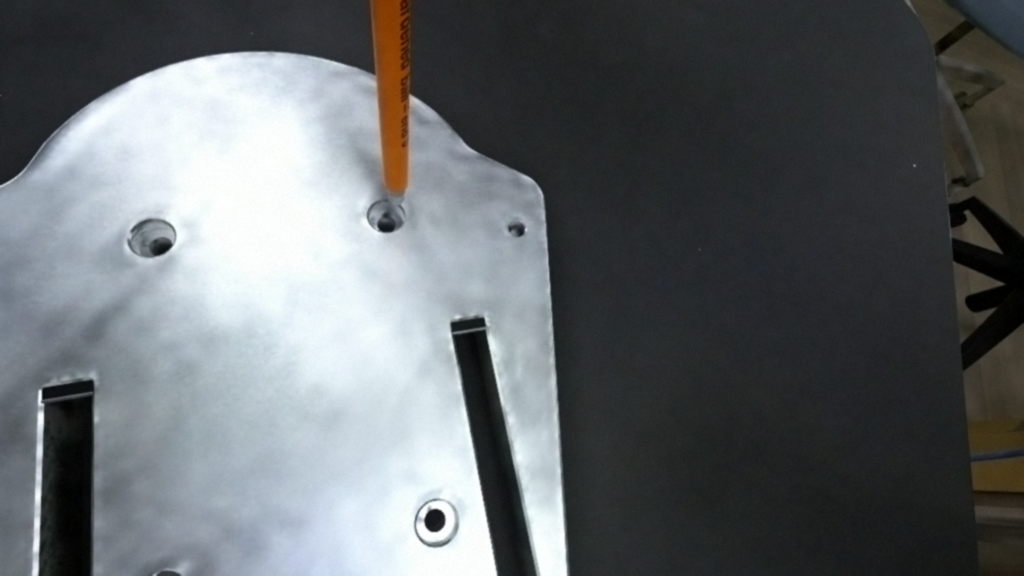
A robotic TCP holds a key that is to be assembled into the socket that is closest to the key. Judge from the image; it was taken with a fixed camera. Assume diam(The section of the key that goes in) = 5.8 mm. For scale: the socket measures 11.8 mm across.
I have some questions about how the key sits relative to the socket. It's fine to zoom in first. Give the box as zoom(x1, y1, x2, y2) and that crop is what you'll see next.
zoom(330, 160, 440, 270)
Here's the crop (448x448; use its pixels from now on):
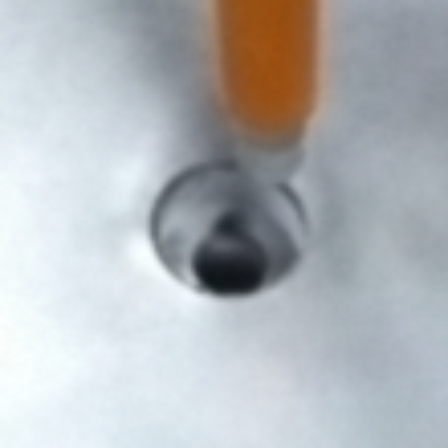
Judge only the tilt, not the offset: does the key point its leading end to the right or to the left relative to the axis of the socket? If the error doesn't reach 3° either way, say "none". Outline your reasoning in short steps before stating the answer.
Leading end at (271, 164)
10 mm back along its center line: (269, 101)
If it were straight, that would be at (273, 103)
The difference has a component of 4.1 px to the left
At about 12.99 px/mm, that's 4.1 / 12.99 = 0.3 mm
Its back end leans asin(0.3 / 10) = 2° that way, so its leading end points to the right
=> none
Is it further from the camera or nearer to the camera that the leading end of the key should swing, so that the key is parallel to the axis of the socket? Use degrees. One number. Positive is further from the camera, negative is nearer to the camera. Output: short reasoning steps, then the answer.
If it were straight, the key would be seen about 29° from end-on
It's seen about 30° from end-on
Its back end leans 30 - 29 = 1° further from the camera, so its leading end points nearer to the camera
=> +1
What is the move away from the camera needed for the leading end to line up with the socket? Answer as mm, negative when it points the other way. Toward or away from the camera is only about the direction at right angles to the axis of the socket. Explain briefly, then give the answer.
Leading end at (271, 164), socket at (229, 228)
Gap along the axis ≈ 5.4 mm
Pushed straight in, it lands at (270, 195)
Its miss has a component of 34.8 px further from the camera
Scale that way ≈ 10.49 px/mm
Offset = 34.8 / 10.49 = 3.3 mm
=> -3.3
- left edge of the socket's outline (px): (157, 224)
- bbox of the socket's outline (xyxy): [157, 166, 301, 291]
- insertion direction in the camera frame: [-0.23, 0.33, 0.92]
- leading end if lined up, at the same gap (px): (229, 198)
